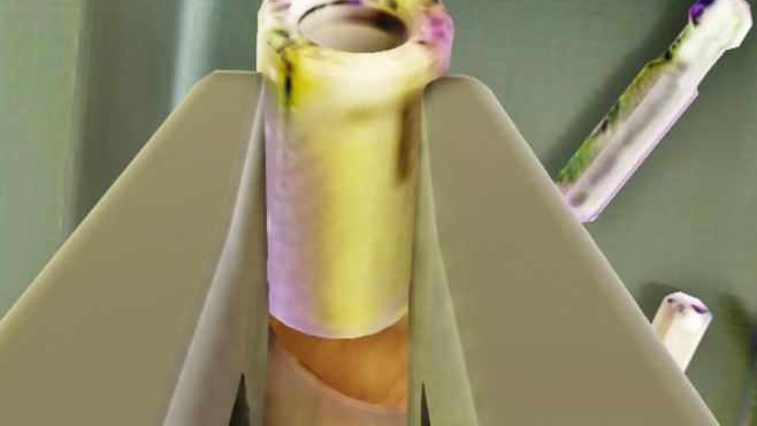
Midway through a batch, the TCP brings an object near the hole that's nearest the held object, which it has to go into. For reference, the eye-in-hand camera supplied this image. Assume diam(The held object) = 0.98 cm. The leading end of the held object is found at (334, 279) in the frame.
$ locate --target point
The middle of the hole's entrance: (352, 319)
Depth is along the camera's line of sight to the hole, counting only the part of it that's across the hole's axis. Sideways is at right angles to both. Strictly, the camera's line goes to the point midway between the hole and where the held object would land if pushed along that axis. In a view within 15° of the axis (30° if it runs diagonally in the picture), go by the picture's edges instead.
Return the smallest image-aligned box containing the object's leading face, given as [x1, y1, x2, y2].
[251, 222, 418, 343]
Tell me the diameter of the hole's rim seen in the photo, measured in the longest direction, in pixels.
203
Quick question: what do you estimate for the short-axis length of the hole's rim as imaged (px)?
130
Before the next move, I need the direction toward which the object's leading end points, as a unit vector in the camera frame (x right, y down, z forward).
[-0.03, 0.79, 0.61]
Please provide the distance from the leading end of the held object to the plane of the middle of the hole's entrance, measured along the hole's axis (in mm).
4.0
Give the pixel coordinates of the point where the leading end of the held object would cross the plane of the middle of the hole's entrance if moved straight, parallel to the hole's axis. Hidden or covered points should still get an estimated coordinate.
(304, 320)
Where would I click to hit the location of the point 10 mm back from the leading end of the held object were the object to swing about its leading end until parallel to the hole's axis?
(418, 165)
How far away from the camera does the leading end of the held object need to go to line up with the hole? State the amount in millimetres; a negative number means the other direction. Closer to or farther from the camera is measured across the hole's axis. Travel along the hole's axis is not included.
2.9
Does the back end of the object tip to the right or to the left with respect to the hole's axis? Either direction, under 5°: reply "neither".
Left
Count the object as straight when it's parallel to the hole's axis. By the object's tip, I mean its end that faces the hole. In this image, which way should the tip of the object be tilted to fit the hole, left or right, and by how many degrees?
Left, 21.4 degrees
